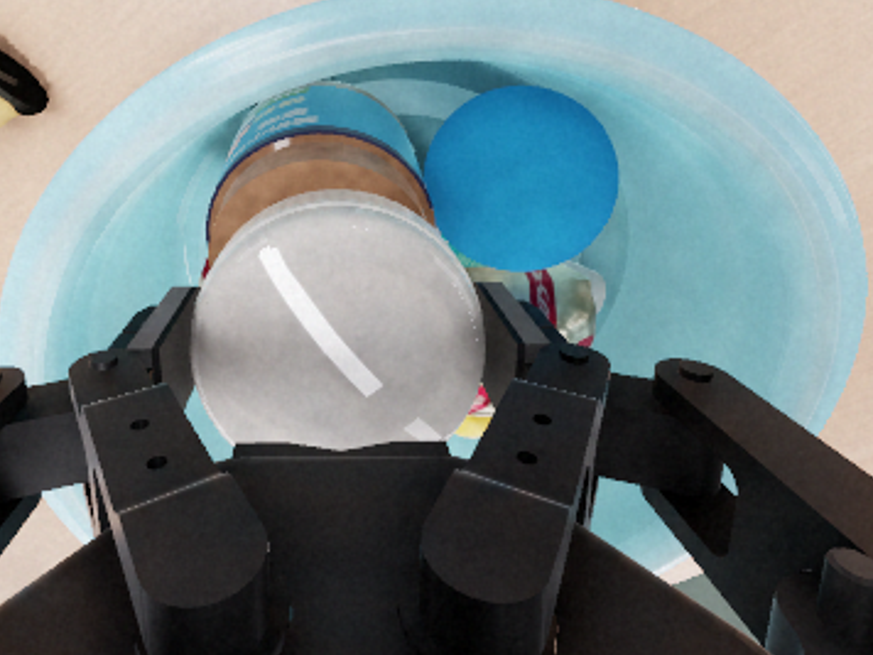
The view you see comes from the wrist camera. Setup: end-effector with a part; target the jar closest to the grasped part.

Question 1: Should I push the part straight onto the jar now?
Not yet. Tilt the part's back end 15° away from the viewer, pivoting on its leading end. Move the part 4.0 mm to the left and 9.1 mm toward the viewer. Then guide it straight on.

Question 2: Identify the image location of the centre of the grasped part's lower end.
x=336, y=318

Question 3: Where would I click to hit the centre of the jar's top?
x=321, y=263

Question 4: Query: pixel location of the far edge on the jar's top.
x=322, y=350

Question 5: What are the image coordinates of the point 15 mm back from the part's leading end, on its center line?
x=337, y=344

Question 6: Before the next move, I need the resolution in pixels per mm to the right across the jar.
3.6

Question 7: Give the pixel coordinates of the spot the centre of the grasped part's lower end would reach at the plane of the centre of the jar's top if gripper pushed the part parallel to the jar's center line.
x=335, y=290
